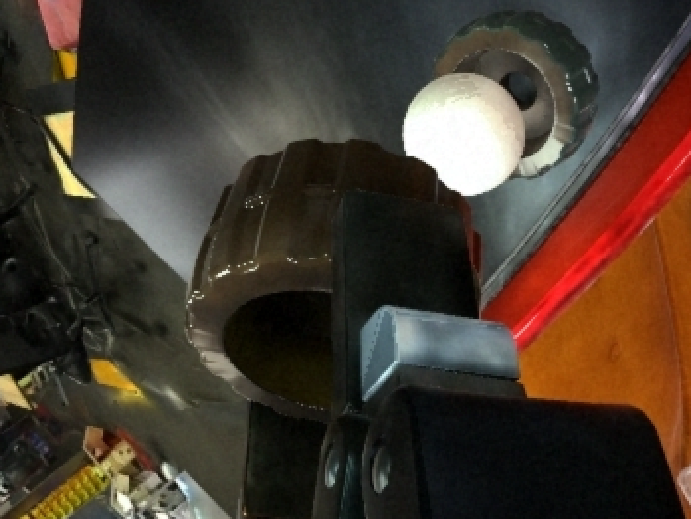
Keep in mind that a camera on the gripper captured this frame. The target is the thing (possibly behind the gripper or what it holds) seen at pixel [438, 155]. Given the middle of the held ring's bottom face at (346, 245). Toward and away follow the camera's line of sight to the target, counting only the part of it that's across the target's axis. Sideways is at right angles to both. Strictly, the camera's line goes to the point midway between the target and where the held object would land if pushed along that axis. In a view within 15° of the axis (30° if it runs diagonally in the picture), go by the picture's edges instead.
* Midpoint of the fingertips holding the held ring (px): (336, 292)
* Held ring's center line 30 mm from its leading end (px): (325, 352)
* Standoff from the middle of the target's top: 46.6 mm
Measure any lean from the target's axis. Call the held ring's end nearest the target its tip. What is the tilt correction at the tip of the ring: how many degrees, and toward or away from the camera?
6.8° toward the camera
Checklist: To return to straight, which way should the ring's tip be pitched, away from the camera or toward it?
The tip should be pitched 6.8° toward the camera.
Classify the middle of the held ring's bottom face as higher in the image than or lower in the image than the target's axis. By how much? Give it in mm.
Lower, 2.3 mm
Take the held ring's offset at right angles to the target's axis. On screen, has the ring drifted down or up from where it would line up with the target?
Down
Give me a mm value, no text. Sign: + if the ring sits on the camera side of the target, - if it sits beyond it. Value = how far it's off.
-4.4
